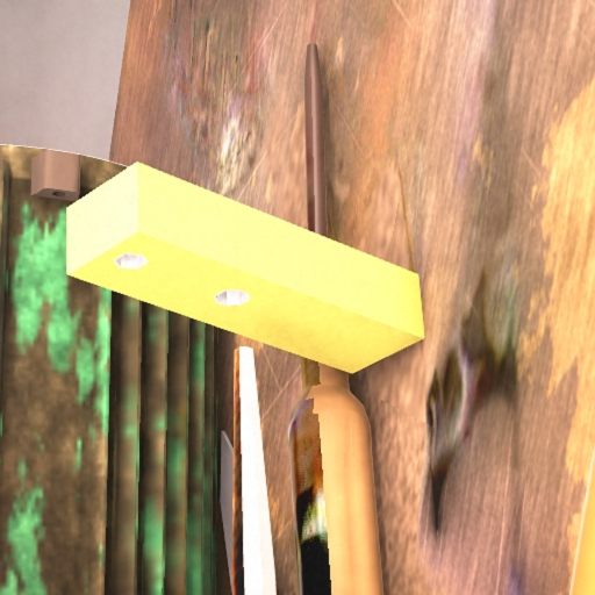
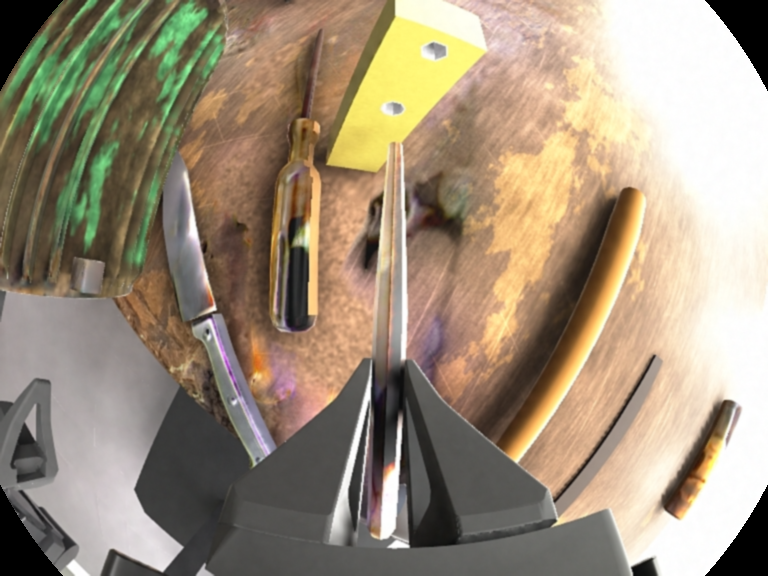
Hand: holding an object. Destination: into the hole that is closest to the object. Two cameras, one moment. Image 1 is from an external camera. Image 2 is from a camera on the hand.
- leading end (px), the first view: [243, 350]
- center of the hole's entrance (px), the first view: [232, 297]
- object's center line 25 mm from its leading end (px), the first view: [247, 427]
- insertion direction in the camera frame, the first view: [-0.05, -0.89, 0.45]
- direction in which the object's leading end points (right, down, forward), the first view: [-0.05, -0.89, 0.45]
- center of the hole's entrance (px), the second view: [392, 108]
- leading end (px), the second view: [395, 145]
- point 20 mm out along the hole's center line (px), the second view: [391, 145]
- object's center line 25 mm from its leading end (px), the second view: [393, 198]
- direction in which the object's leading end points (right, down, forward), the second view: [0.04, -1.00, 0.05]
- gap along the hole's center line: 18 mm
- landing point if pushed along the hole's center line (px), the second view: [396, 112]
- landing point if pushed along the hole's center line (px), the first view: [241, 296]
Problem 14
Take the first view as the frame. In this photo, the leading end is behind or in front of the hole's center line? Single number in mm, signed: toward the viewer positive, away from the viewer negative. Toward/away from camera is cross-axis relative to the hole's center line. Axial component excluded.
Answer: 1
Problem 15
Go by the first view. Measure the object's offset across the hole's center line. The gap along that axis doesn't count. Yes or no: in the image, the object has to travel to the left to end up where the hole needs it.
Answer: Yes
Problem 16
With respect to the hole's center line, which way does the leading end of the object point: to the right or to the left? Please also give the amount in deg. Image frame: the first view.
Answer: 0°
